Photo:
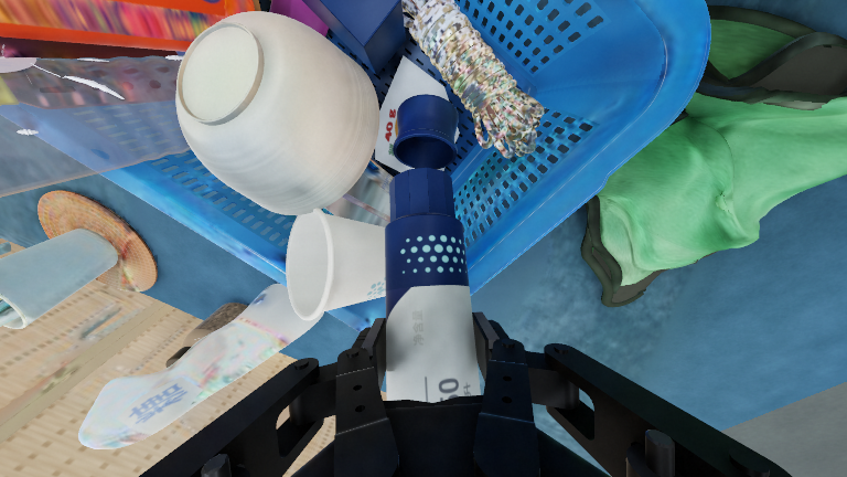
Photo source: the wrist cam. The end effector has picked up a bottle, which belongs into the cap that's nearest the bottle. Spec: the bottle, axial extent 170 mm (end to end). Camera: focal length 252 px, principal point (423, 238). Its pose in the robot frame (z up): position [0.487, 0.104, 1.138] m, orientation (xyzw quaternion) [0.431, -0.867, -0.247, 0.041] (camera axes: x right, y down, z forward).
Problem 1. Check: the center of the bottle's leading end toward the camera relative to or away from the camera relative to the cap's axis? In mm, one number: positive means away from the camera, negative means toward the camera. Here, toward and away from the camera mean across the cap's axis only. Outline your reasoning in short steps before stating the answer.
Leading end at (421, 184), cap at (424, 154)
Gap along the axis ≈ 31.1 mm
Pushed straight in, it lands at (424, 143)
Its miss has a component of 10.9 px toward the camera
Scale that way ≈ 0.8 px/mm
Offset = 10.9 / 0.8 = 13.6 mm
Answer: -13.6
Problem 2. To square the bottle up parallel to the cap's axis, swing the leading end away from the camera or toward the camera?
toward
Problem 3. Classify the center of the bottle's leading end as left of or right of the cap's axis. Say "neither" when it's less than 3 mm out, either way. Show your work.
Leading end at (421, 184), cap at (424, 154)
Gap along the axis ≈ 31.1 mm
Pushed straight in, it lands at (424, 143)
Its miss has a component of 1.3 px left
Scale that way ≈ 1.39 px/mm
Offset = 1.3 / 1.39 = 0.9 mm
Answer: neither
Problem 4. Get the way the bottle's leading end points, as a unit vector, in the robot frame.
[0.65, -0.33, -0.69]
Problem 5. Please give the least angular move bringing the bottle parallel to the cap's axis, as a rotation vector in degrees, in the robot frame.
[-5, 1, -6]
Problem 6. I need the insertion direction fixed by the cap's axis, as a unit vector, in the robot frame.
[0.60, -0.46, -0.66]
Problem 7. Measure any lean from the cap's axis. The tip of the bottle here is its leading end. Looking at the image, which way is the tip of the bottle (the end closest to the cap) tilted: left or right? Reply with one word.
left
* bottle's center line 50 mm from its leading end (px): (425, 258)
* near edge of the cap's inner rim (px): (426, 136)
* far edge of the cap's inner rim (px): (423, 168)
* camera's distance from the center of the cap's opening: 19.8 cm
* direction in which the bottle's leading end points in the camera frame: [-0.06, -0.96, 0.29]
